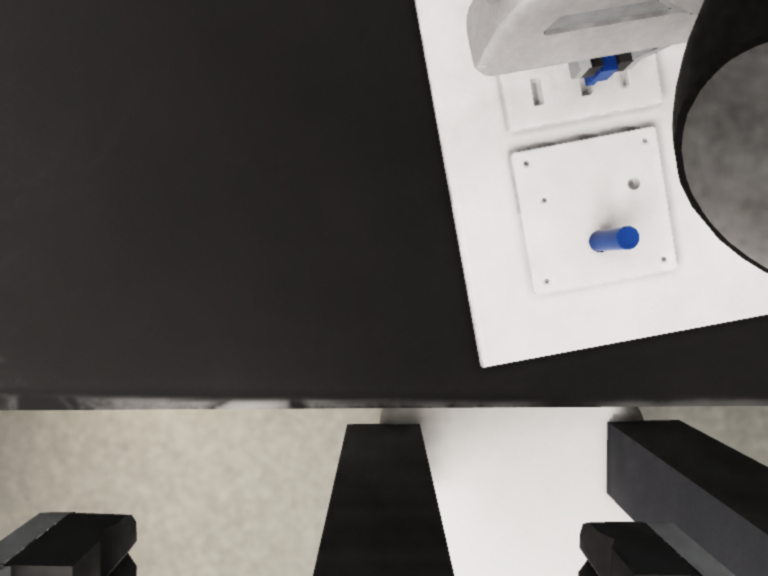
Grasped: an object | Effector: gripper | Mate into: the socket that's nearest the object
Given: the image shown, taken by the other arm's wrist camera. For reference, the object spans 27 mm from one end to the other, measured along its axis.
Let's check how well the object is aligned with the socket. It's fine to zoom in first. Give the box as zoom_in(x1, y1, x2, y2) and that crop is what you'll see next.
zoom_in(530, 20, 630, 120)
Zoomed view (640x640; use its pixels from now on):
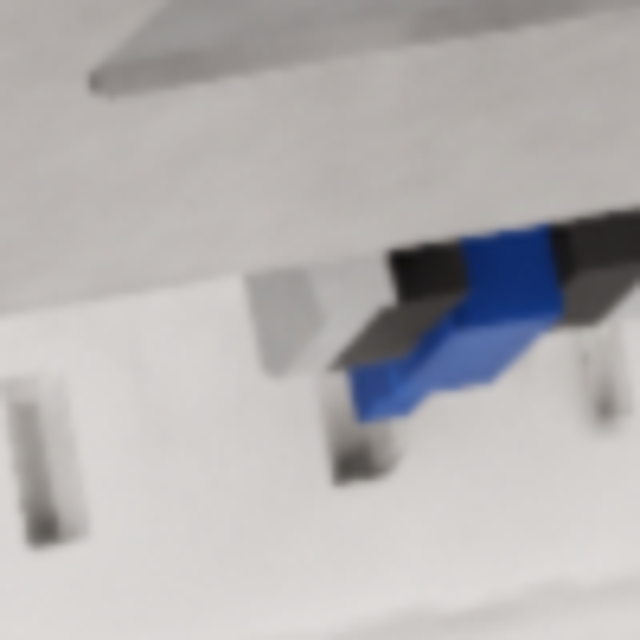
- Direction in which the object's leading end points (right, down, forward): [-0.01, 0.02, 1.00]

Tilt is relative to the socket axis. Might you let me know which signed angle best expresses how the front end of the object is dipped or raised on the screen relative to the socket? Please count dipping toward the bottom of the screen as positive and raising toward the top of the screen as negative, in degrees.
+4°
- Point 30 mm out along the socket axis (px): (485, 288)
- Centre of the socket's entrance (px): (364, 397)
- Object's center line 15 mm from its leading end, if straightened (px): (439, 290)
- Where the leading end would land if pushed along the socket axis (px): (341, 381)
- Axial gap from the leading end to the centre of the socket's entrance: 10.0 mm

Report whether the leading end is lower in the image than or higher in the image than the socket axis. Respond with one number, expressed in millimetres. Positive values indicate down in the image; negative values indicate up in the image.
-1.8

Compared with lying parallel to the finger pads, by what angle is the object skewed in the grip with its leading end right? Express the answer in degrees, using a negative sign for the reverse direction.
0
